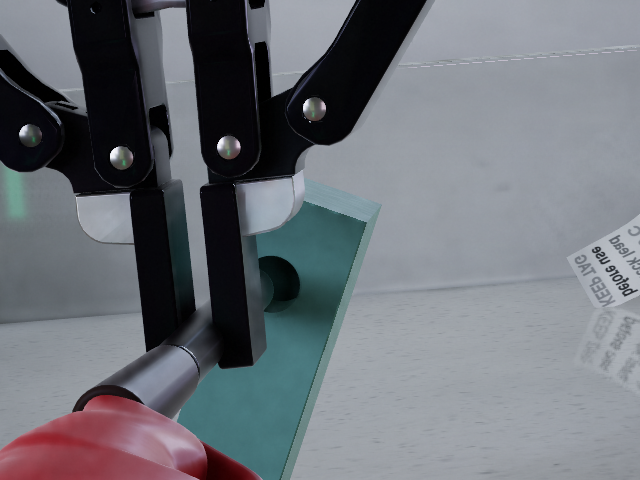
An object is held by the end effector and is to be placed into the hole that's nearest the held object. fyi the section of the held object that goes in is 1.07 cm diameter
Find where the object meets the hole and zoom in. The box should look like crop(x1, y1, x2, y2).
crop(200, 200, 360, 360)
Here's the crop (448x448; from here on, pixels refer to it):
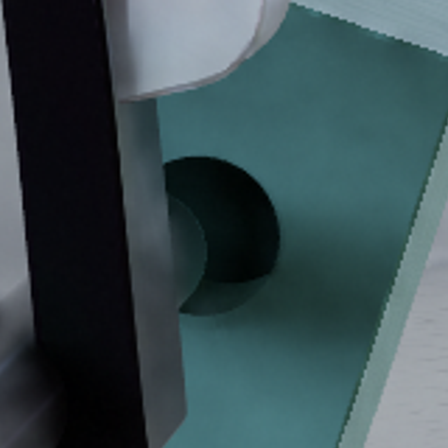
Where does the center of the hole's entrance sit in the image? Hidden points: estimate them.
[200, 236]
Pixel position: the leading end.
[146, 248]
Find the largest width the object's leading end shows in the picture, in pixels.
125
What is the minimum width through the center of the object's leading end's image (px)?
121
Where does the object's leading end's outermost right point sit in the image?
[208, 249]
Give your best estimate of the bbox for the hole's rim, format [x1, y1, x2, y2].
[120, 156, 279, 315]
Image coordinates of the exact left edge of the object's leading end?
[84, 247]
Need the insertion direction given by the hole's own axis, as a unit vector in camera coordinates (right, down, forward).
[0.13, -0.14, 0.98]
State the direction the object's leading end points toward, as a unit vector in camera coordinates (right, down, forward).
[0.12, -0.13, 0.98]
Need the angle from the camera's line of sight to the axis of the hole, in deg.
12
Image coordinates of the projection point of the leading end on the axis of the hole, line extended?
[195, 241]
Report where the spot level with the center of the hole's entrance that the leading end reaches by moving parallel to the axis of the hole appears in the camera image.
[151, 243]
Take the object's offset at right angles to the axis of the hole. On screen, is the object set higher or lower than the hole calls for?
lower
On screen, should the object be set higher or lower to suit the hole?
higher
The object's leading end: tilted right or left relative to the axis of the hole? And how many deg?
0°
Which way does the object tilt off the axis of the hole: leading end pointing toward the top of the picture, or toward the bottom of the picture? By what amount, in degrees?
0°
